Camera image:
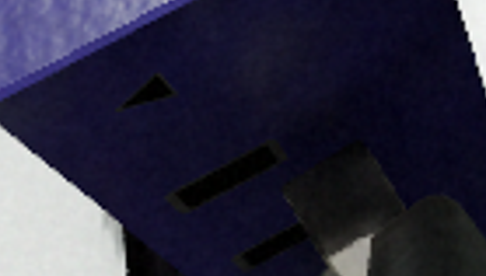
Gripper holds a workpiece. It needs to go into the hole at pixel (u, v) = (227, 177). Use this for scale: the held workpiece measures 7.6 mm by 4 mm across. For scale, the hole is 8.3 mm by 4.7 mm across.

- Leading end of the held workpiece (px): (322, 164)
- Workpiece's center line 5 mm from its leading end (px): (354, 217)
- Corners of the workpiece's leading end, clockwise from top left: (277, 186), (358, 135), (365, 143), (287, 193)
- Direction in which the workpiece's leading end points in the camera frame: [-0.53, -0.82, 0.20]
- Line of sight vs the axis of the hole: 68°
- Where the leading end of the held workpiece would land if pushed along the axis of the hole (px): (305, 131)
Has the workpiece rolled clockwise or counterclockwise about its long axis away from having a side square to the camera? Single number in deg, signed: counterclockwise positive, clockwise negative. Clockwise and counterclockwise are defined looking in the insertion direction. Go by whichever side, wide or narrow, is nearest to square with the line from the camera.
4
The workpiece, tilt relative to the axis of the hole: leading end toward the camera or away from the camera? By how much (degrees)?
Toward, 8°
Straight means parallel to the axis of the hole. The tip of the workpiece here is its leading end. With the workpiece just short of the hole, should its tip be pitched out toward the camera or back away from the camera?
Back away from the camera
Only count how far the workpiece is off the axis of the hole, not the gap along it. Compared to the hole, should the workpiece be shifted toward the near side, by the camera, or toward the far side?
Toward the far side, 1.4 mm.
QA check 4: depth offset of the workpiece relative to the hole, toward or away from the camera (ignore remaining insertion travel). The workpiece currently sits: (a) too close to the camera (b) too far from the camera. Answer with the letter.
a
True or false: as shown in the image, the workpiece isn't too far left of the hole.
True
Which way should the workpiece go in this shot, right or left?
It should go left.
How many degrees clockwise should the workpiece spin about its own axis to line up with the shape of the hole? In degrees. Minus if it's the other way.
2
